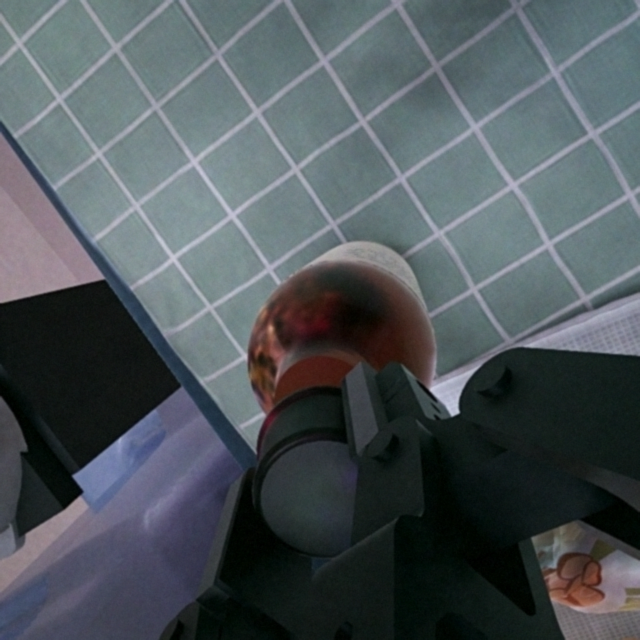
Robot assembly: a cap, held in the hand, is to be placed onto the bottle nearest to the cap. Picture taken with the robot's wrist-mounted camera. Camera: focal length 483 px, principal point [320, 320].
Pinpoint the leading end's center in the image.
[325, 448]

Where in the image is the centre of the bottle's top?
[323, 404]

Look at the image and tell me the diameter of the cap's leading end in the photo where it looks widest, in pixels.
136 px

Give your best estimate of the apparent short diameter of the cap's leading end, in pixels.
123 px

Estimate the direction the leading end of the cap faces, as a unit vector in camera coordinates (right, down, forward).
[0.01, -0.24, 0.97]

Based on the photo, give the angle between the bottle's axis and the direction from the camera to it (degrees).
24°

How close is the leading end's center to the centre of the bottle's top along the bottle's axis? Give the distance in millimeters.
8 mm

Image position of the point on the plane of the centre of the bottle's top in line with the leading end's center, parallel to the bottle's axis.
[329, 434]

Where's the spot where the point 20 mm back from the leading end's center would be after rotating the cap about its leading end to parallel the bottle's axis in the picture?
[312, 494]

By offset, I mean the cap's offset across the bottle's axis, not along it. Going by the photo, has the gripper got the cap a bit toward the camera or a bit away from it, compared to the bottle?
A bit away from the camera, 8 mm.

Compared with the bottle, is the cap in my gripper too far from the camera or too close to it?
It's too far from the camera.
